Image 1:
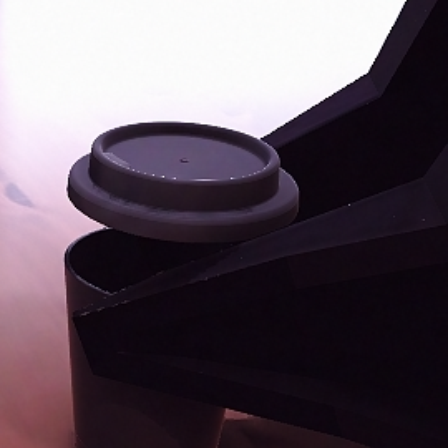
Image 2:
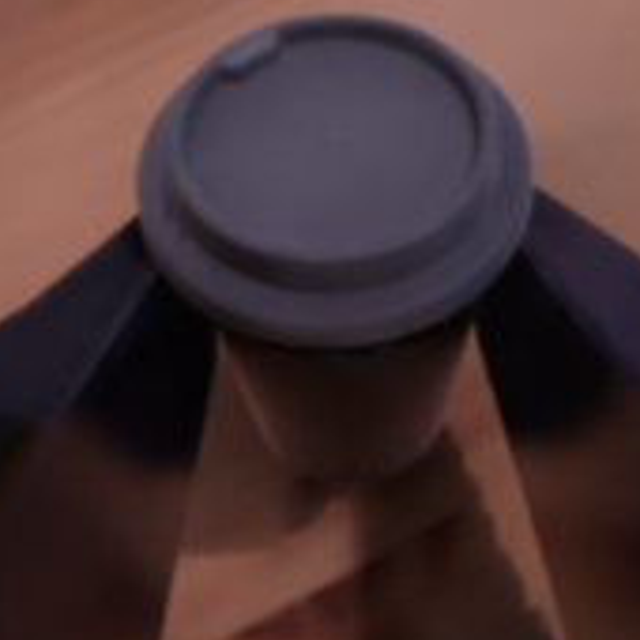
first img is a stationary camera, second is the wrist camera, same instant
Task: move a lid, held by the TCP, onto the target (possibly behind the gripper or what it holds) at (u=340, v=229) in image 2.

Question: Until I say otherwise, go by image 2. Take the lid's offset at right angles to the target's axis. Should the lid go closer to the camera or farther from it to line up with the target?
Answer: Farther
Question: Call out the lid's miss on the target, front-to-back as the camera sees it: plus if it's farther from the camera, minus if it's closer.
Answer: -3.1 mm
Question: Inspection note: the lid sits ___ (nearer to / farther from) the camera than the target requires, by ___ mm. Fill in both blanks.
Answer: Nearer to, 3.1 mm
